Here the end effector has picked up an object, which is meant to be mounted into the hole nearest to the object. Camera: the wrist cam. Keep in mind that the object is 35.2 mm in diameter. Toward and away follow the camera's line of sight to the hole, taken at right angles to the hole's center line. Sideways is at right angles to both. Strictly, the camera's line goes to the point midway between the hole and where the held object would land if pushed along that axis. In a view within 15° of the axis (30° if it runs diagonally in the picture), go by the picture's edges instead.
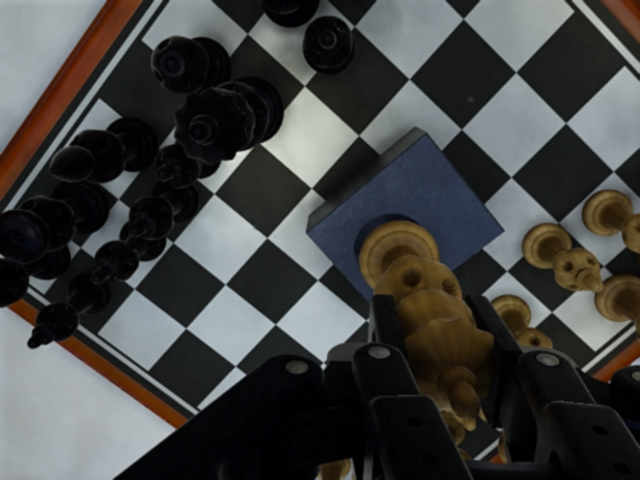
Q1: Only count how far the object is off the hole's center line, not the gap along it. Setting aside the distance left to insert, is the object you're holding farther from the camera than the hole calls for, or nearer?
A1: Nearer

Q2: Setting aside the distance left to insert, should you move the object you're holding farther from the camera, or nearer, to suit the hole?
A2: Farther

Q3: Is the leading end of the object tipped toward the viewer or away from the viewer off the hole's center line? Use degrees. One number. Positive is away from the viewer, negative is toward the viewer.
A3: 1

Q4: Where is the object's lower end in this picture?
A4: [398, 257]

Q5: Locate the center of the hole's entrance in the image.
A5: [391, 250]

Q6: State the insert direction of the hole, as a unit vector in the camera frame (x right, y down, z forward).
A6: [0.02, -0.28, 0.96]

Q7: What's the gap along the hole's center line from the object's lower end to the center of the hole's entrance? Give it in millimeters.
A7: 33 mm

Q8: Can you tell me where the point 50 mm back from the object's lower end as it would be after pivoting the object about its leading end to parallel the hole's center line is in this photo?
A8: [415, 302]

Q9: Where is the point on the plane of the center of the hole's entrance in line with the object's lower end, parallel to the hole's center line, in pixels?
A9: [390, 237]

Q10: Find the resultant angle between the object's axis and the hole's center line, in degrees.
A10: 1°
